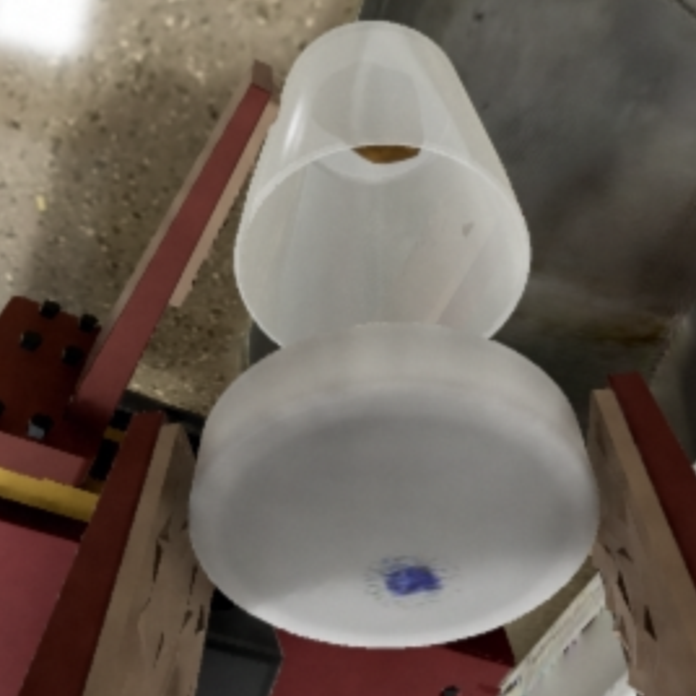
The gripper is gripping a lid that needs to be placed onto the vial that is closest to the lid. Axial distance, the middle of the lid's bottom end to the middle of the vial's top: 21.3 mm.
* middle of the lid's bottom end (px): [389, 465]
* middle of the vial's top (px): [382, 271]
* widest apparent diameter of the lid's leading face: 380 px
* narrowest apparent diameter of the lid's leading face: 257 px
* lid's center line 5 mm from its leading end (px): [392, 503]
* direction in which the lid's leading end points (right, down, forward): [-0.01, -0.48, 0.88]
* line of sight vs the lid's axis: 51 degrees
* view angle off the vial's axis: 38 degrees
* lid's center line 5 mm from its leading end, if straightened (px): [391, 504]
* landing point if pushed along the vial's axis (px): [383, 336]
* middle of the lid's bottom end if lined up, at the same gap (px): [389, 394]

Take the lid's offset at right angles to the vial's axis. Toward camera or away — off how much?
12 mm away from the camera.

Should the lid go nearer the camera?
Yes

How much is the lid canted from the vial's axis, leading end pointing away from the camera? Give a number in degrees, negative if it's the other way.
1

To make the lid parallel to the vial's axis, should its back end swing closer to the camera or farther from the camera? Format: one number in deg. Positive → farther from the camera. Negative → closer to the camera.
1
